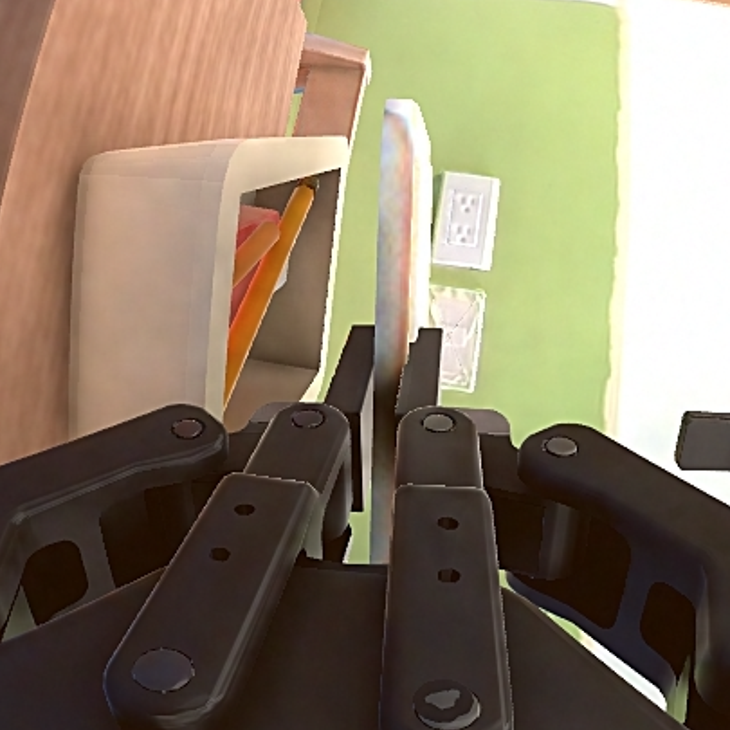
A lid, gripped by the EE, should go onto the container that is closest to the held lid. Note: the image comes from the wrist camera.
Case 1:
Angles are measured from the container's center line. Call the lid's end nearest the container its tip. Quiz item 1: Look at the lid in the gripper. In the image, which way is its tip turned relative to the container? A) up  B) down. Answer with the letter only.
B
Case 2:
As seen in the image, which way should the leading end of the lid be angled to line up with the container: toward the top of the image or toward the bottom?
top
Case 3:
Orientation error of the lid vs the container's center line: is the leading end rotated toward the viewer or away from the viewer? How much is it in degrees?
0.7 degrees toward
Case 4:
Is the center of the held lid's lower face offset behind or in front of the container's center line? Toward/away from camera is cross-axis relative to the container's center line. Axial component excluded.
In front
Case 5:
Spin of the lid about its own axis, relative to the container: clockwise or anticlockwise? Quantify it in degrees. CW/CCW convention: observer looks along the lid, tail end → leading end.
3.8 degrees clockwise
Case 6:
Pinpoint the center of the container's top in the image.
[291, 309]
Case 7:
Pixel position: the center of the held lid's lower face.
[399, 326]
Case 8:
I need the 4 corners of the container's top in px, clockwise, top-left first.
[226, 137], [351, 135], [323, 387], [197, 596]
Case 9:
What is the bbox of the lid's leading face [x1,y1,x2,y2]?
[367, 88, 415, 674]
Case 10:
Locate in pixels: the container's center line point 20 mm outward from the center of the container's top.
[351, 318]
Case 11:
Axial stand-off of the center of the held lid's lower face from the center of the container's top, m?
0.0369 m
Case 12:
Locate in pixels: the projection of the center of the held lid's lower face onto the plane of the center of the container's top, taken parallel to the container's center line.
[278, 308]
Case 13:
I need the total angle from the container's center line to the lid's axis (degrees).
5.6
